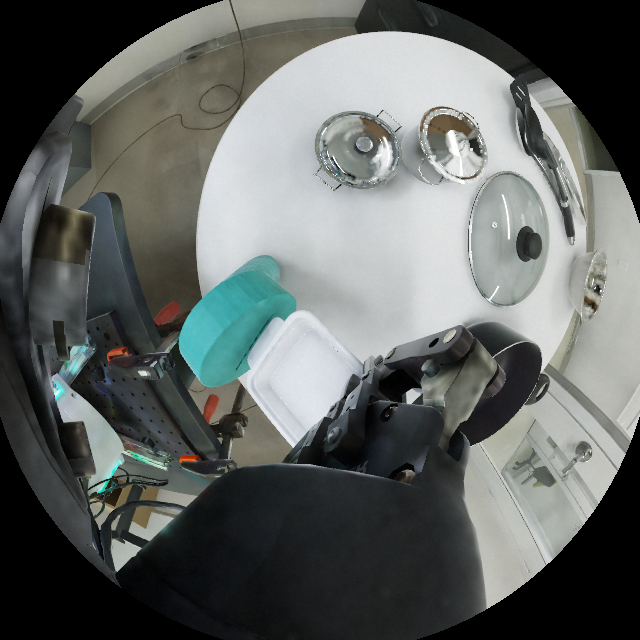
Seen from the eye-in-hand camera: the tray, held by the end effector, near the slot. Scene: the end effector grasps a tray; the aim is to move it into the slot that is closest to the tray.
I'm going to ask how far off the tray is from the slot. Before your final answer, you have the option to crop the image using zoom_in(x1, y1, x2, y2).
zoom_in(180, 230, 370, 420)
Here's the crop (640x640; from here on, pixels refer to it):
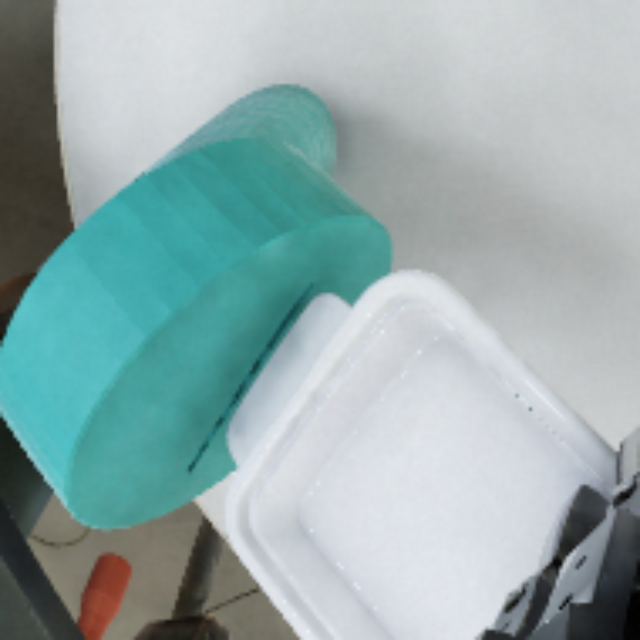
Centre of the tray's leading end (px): (268, 361)
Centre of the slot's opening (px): (242, 386)
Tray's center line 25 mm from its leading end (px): (324, 430)
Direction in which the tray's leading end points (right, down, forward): [-0.66, -0.66, 0.35]
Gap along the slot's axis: 6.0 mm
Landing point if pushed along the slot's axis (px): (254, 346)
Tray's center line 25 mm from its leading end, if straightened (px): (332, 427)
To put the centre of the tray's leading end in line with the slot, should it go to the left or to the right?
Left
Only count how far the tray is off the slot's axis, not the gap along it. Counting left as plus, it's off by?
-10.0 mm
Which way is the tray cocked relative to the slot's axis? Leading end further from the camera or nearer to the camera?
Further
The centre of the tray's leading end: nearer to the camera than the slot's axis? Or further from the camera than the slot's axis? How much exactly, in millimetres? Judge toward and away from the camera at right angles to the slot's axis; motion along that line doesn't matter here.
Unclear from this view: somewhere between 21.0 mm nearer and 9.0 mm nearer. A closer look or another angle would help.
